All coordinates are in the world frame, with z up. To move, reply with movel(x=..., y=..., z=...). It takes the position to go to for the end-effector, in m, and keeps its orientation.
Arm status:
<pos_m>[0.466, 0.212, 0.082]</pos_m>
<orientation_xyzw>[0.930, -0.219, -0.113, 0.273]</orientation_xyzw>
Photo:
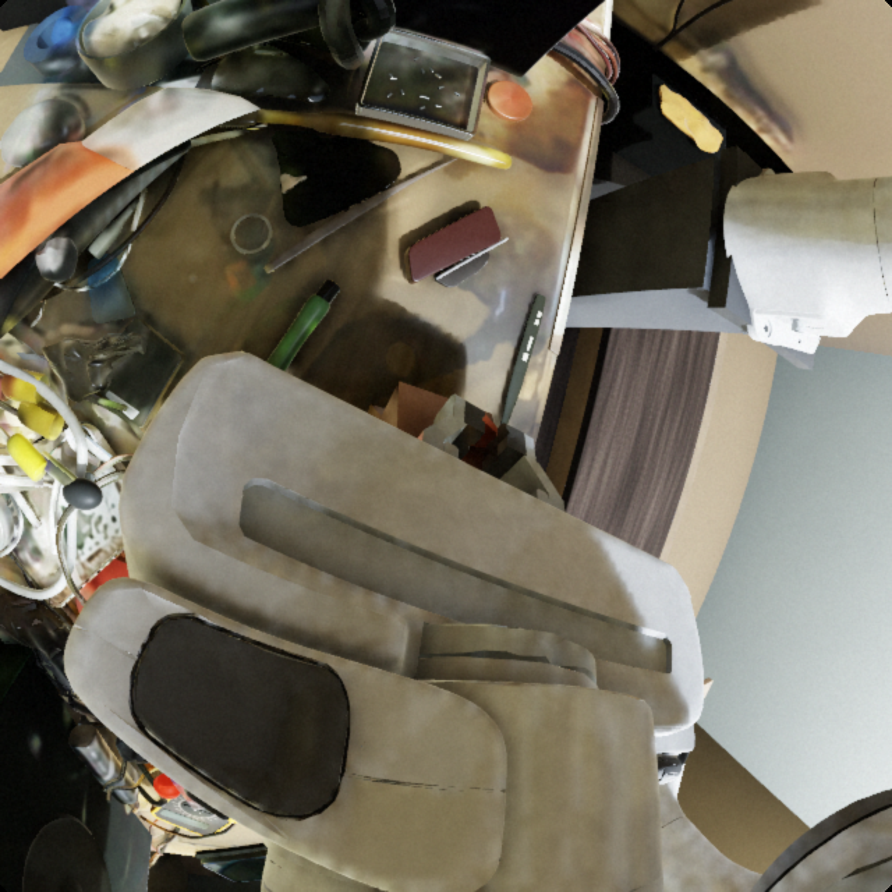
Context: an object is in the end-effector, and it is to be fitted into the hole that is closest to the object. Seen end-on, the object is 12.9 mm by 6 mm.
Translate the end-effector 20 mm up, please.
movel(x=0.466, y=0.212, z=0.102)
